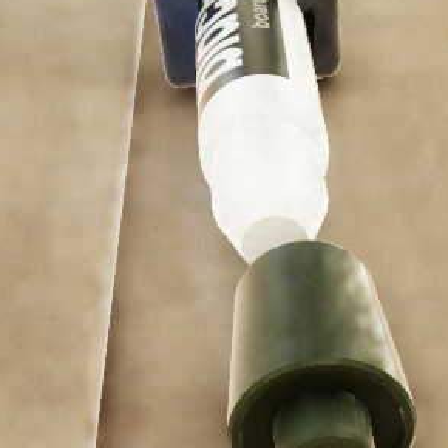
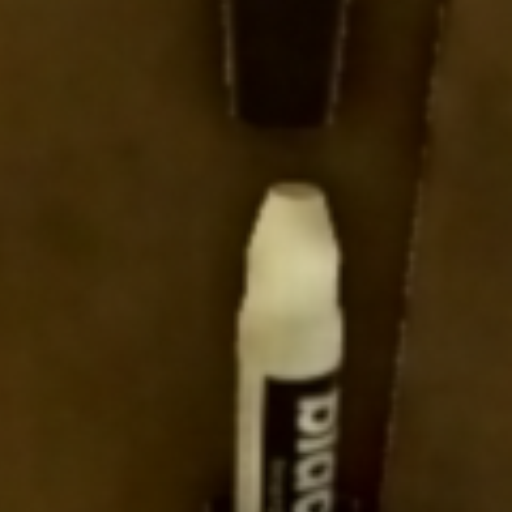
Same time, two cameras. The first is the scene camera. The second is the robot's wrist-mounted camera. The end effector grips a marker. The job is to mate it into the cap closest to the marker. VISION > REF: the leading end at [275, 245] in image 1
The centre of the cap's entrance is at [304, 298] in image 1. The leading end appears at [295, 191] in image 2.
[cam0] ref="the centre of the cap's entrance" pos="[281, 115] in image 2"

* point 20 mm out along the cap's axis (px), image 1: [292, 204]
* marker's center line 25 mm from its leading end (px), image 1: [263, 146]
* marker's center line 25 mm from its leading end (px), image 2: [289, 336]
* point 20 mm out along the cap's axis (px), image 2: [276, 243]
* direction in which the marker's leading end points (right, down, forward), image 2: [0.07, -0.87, -0.48]
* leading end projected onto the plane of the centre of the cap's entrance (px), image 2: [299, 116]
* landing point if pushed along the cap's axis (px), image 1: [281, 302]
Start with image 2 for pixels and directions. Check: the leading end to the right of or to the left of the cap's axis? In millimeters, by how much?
2.7 mm right
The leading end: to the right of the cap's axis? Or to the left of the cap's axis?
right
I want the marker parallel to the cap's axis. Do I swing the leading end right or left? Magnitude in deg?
0°
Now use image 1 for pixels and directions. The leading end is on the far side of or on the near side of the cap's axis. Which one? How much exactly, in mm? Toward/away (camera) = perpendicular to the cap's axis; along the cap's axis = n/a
0.2 mm to the far side
